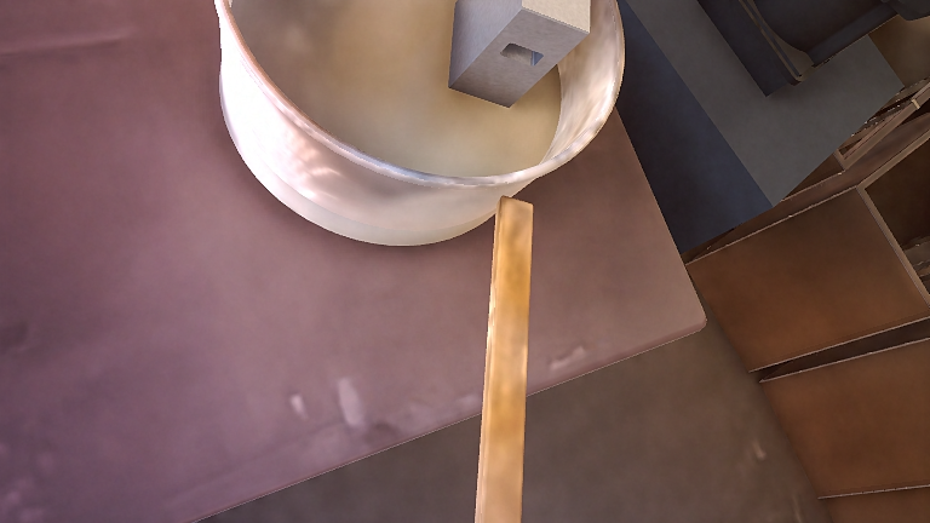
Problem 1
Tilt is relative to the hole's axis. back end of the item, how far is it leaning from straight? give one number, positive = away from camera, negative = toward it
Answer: -13°

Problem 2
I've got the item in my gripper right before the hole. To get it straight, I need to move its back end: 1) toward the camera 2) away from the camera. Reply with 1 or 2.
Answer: 2

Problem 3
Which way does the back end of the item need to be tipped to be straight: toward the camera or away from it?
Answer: The back end needs to be tipped away from the camera.

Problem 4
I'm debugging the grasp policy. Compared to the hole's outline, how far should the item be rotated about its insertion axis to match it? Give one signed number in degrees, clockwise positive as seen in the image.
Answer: 6°

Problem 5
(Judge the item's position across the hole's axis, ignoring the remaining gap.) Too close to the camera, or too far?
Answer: Too far.

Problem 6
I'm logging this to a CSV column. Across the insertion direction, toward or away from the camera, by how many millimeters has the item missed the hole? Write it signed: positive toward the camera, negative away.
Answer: -2

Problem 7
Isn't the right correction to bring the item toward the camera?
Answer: Yes
